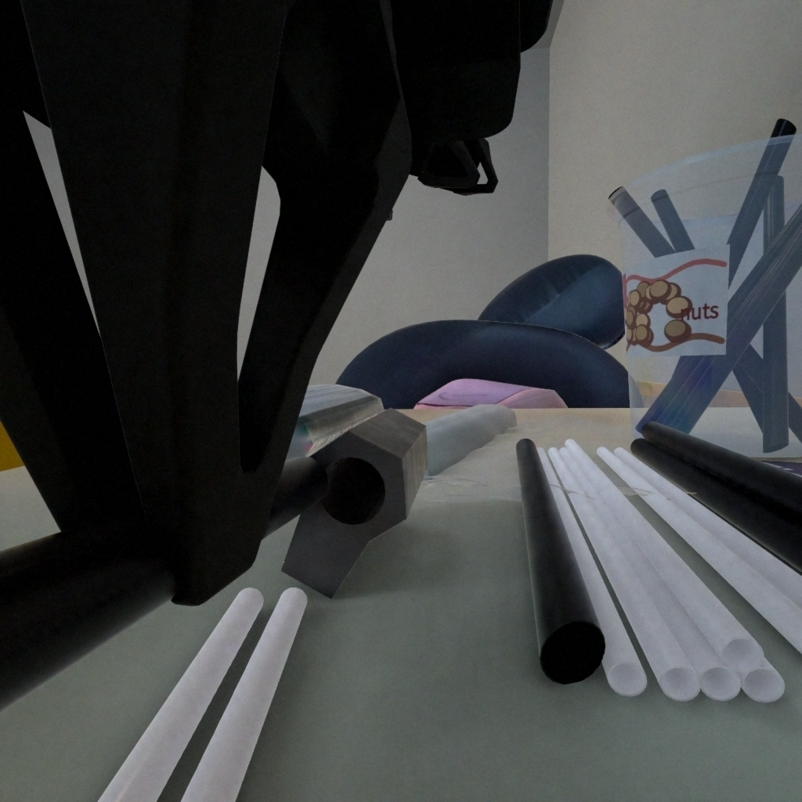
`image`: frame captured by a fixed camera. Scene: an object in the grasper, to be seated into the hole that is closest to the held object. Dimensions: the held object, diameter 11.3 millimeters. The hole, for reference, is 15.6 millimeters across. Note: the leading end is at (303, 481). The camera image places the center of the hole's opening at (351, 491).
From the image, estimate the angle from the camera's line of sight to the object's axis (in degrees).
22°
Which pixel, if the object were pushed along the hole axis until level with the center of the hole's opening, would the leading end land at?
(308, 478)
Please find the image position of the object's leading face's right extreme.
(328, 482)
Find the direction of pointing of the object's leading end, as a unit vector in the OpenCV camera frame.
[0.14, 0.01, 0.99]
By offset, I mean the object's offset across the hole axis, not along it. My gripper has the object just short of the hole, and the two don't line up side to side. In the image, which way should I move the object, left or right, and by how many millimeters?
Right, 10.3 mm
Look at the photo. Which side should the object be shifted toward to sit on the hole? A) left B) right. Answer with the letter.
B
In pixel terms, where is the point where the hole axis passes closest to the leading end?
(348, 494)
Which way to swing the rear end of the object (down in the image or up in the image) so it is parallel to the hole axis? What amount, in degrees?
Down, 5°
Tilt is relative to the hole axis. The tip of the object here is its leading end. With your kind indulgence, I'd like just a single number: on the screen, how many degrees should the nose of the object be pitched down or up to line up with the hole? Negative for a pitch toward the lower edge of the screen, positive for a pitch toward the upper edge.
+5°
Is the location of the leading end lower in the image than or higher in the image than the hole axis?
Higher
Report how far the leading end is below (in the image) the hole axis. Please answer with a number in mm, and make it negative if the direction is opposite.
-2.6
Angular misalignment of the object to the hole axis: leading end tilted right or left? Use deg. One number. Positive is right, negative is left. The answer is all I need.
0
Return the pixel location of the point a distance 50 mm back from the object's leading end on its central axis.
(154, 552)
